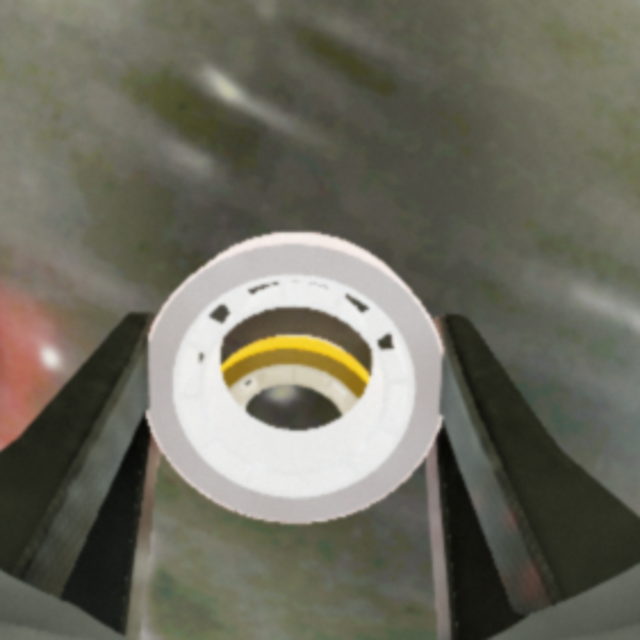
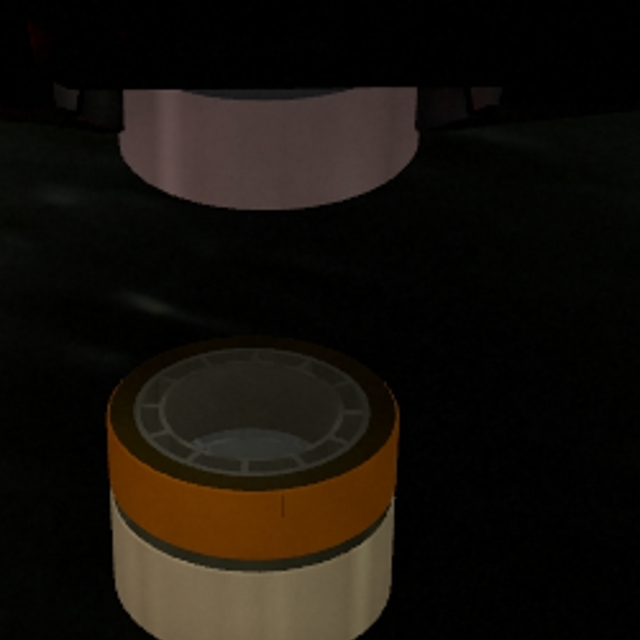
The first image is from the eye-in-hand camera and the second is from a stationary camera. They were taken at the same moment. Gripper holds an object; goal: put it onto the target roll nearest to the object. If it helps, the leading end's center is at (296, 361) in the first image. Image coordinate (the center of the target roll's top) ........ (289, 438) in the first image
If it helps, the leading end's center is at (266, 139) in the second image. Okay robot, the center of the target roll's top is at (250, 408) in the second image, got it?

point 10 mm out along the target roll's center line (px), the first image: (287, 454)
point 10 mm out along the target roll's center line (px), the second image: (250, 352)
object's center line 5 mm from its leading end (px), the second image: (266, 109)
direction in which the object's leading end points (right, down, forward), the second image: [0.11, 0.83, 0.55]
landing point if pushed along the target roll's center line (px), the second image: (265, 320)
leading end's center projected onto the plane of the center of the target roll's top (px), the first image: (301, 327)
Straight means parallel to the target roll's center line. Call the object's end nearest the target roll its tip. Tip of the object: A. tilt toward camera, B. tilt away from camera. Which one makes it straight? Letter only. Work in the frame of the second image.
A
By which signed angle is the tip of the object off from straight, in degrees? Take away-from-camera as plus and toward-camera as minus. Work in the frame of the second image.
+1.8°
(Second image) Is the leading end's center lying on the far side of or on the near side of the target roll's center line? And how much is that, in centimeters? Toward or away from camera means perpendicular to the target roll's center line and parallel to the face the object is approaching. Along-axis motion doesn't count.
far side, 2.56 cm
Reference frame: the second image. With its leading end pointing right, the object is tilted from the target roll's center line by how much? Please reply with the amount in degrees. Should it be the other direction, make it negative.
-0.8
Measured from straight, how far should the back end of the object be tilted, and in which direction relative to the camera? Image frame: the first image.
1.6°, toward the camera
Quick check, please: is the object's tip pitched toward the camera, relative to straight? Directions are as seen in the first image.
Yes
